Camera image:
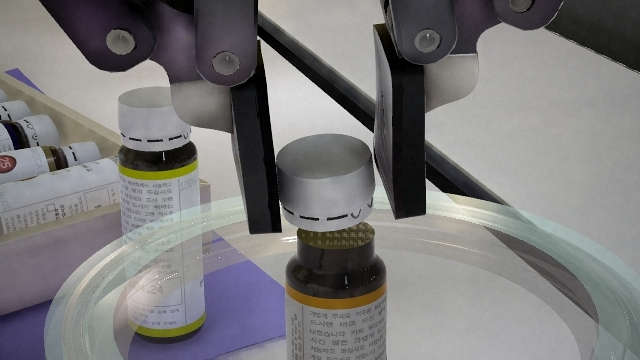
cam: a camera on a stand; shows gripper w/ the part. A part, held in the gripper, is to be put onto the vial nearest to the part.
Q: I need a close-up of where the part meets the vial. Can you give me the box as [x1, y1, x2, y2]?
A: [210, 110, 430, 330]
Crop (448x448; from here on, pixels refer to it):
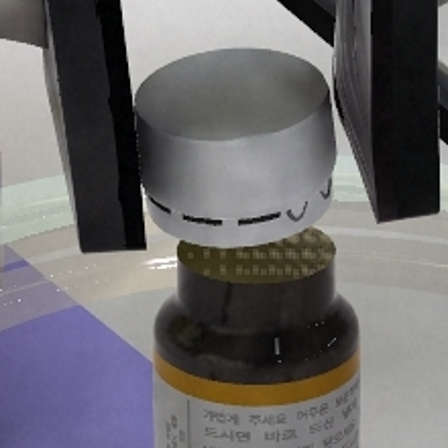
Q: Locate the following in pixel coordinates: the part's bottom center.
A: (239, 198)
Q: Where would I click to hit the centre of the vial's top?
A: (256, 249)
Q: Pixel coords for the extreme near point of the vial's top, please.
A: (256, 284)
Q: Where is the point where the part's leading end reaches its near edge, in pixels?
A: (240, 248)
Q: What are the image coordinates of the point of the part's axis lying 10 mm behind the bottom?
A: (233, 119)
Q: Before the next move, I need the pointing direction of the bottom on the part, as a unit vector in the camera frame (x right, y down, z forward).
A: [0.08, 0.87, 0.50]
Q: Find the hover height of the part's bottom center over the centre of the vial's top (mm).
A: 8.8
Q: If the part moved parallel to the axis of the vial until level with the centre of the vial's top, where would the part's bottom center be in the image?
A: (240, 270)
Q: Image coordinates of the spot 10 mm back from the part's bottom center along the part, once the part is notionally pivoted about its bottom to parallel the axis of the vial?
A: (239, 114)
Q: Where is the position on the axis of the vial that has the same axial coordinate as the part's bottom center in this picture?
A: (255, 178)
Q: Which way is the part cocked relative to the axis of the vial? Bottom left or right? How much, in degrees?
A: 4° right
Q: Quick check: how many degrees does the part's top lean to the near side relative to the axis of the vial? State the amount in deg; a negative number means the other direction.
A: 8
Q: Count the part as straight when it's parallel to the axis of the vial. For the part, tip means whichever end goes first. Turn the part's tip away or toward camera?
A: toward
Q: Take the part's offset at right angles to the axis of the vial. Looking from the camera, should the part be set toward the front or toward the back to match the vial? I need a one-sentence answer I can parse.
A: It should be set toward the back.
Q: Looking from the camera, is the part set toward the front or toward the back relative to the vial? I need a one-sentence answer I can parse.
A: It is set toward the front.
